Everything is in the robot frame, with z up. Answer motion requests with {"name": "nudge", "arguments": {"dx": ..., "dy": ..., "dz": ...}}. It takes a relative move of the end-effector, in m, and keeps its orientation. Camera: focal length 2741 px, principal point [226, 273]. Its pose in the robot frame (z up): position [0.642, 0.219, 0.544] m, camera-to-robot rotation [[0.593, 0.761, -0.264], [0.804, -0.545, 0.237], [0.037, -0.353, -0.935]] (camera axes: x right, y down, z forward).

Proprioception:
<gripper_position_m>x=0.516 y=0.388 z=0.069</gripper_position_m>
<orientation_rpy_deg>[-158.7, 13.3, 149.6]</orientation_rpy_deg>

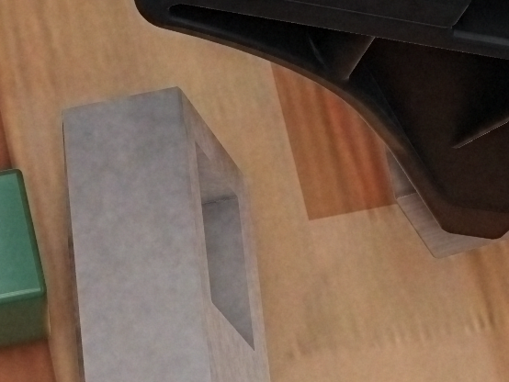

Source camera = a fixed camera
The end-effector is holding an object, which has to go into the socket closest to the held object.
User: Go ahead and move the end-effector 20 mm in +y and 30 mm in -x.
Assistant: {"name": "nudge", "arguments": {"dx": -0.030, "dy": 0.020, "dz": 0.000}}
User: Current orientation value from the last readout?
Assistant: [-158.7, 13.3, 149.6]
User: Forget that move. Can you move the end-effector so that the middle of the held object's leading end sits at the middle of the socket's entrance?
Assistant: {"name": "nudge", "arguments": {"dx": -0.009, "dy": -0.034, "dz": -0.013}}
